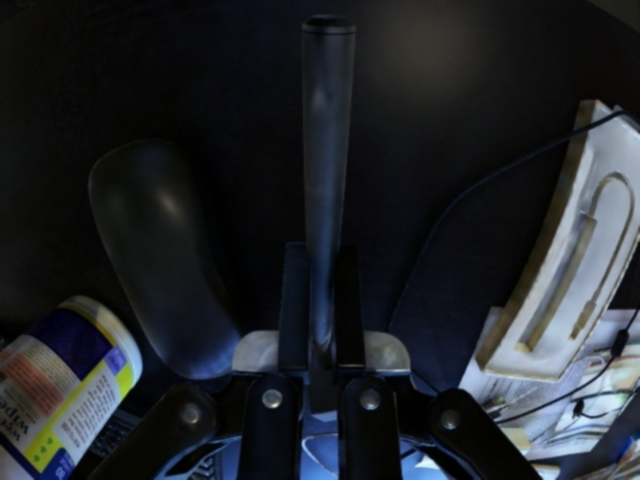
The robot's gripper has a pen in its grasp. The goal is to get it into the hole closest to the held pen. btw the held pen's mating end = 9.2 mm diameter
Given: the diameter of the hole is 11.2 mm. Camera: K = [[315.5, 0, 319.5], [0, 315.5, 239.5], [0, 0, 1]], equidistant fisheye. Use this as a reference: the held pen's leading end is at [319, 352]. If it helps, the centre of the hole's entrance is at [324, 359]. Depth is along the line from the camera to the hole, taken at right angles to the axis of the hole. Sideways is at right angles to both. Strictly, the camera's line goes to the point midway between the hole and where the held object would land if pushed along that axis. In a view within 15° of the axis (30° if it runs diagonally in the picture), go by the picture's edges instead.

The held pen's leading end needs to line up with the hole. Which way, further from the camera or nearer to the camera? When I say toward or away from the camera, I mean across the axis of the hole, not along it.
Nearer
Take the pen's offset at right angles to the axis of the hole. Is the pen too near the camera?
No
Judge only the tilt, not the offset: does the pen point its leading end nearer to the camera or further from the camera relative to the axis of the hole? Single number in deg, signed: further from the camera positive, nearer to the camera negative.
-0.7
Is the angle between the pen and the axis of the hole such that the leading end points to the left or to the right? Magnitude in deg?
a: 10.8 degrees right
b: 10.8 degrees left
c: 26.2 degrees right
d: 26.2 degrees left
b
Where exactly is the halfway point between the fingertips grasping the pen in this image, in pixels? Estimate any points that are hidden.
[321, 261]
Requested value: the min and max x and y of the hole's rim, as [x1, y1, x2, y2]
[313, 348, 336, 370]
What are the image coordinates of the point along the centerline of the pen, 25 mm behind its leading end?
[320, 329]
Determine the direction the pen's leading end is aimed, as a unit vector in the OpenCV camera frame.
[-0.01, 0.68, 0.74]
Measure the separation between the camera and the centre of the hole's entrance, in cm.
15.5 cm
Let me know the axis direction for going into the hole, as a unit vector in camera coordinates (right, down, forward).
[0.15, 0.60, 0.79]
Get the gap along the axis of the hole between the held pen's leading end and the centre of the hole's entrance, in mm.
2.8
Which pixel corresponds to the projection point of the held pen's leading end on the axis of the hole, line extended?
[324, 357]
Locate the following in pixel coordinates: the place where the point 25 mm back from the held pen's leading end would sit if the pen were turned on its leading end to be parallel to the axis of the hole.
[310, 335]
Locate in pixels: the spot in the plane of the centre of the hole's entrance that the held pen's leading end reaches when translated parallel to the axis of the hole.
[320, 354]
